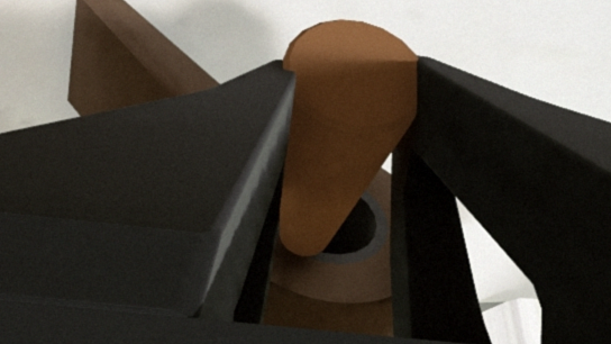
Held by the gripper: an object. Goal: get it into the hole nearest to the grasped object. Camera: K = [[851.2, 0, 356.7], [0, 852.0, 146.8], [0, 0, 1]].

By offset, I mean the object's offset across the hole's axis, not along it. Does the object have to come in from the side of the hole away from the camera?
No

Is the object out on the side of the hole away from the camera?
No

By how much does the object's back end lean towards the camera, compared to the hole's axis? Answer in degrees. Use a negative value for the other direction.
+16

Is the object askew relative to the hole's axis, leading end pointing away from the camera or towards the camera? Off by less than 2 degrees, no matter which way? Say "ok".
away

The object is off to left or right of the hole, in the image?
Left

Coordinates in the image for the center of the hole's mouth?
(326,215)

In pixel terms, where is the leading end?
(303,237)

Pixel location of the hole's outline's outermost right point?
(376,232)

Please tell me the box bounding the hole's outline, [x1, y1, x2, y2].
[275, 179, 376, 254]

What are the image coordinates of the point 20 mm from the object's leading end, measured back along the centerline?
(326,165)

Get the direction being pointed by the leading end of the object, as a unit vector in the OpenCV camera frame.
[-0.21, 0.57, 0.80]

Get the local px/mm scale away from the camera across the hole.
4.1

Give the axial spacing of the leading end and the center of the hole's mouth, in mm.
1.3

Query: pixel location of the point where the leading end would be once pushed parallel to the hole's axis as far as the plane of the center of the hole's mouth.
(301,243)
